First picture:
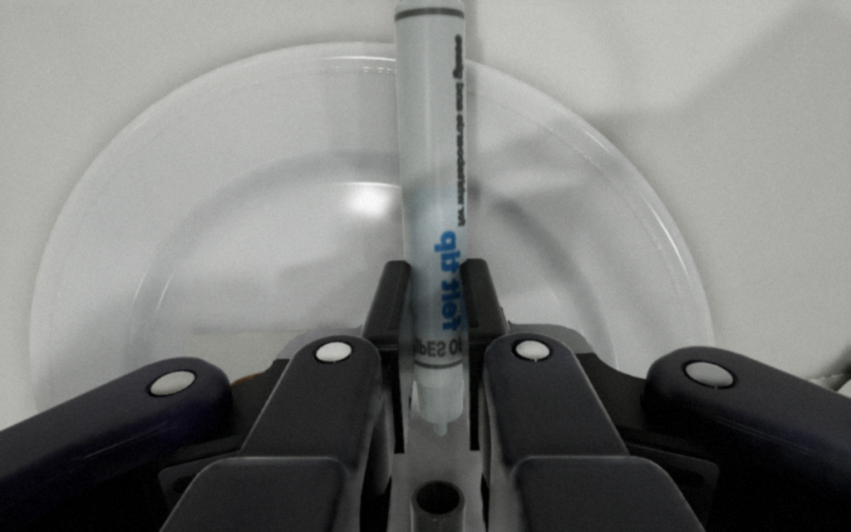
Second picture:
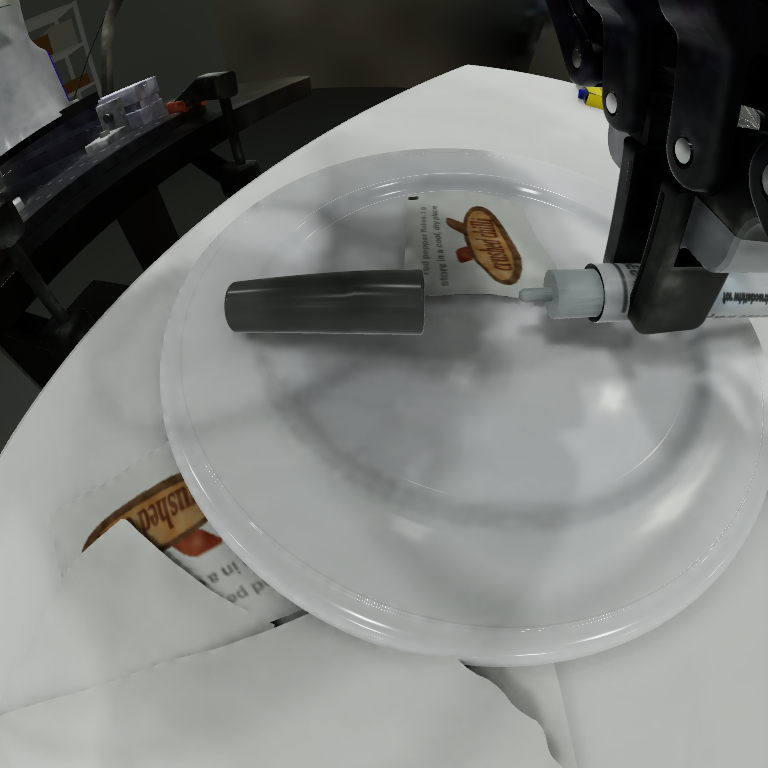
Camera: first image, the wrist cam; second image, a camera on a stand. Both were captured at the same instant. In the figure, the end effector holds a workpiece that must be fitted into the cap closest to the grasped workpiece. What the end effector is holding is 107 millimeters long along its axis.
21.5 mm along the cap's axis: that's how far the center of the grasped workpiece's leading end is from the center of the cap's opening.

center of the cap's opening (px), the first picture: [437, 497]
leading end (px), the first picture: [440, 434]
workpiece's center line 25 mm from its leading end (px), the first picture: [438, 348]
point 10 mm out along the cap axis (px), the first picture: [437, 465]
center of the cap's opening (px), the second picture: [423, 302]
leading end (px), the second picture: [518, 296]
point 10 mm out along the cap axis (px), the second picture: [466, 302]
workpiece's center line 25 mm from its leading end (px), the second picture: [615, 292]
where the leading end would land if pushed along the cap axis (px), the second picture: [423, 293]
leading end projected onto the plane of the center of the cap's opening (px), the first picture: [440, 507]

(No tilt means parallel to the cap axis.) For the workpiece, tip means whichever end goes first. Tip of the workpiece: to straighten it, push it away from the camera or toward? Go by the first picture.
Toward

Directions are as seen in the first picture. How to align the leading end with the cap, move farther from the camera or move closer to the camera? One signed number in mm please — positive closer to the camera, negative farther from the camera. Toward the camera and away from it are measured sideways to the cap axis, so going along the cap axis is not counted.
-3.4

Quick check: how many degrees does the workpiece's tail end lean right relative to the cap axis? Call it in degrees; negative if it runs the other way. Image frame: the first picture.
-1.3
